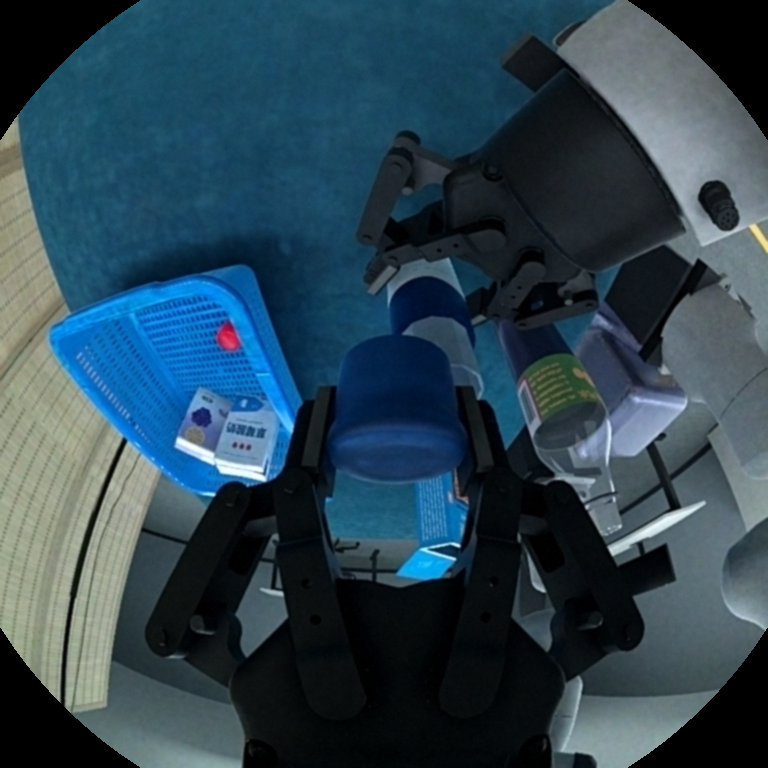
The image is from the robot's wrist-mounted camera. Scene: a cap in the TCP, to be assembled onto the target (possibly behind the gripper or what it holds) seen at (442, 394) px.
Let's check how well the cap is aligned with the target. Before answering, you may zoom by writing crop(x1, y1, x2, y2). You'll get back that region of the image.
crop(190, 230, 490, 530)
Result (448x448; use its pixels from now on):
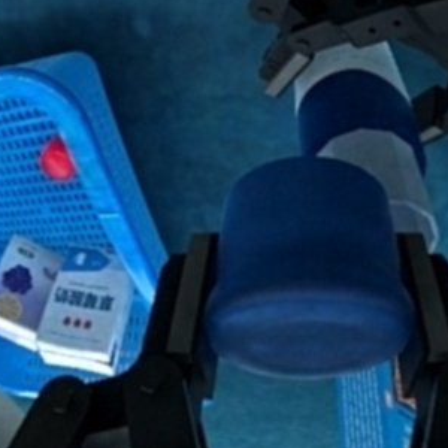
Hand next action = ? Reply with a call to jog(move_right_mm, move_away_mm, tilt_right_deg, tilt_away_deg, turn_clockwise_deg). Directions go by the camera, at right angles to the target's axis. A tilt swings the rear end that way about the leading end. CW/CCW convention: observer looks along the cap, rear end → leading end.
jog(19.4, 21.7, 1, -6, 0)
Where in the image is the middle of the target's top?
[377, 245]
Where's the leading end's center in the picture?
[307, 216]
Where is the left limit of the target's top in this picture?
[314, 251]
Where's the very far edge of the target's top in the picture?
[378, 282]
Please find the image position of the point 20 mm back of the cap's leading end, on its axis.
[308, 280]
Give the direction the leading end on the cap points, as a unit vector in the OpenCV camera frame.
[0.00, -0.80, 0.61]
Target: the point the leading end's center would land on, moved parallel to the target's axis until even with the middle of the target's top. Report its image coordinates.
[306, 201]
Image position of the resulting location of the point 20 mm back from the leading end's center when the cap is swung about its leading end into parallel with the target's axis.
[309, 275]
